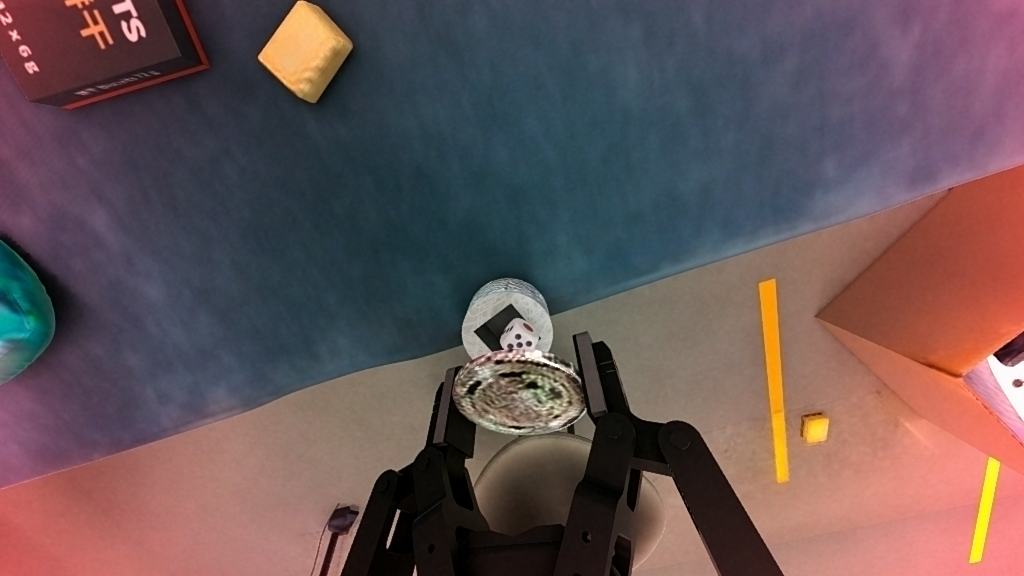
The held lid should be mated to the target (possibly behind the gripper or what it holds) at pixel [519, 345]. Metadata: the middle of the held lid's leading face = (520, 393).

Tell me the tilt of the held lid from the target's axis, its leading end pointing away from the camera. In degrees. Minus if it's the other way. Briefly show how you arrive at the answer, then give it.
If it were straight, the held lid would be seen about 37° from end-on
It's seen about 57° from end-on
Its tail end leans 57 - 37 = 20° farther from the camera, so its leading end points closer to the camera
Final answer: -20
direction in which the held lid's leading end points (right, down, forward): [0.04, -0.61, 0.79]
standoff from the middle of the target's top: 43.7 mm
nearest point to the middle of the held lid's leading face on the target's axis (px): (520, 393)
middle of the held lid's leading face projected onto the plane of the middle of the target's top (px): (519, 345)
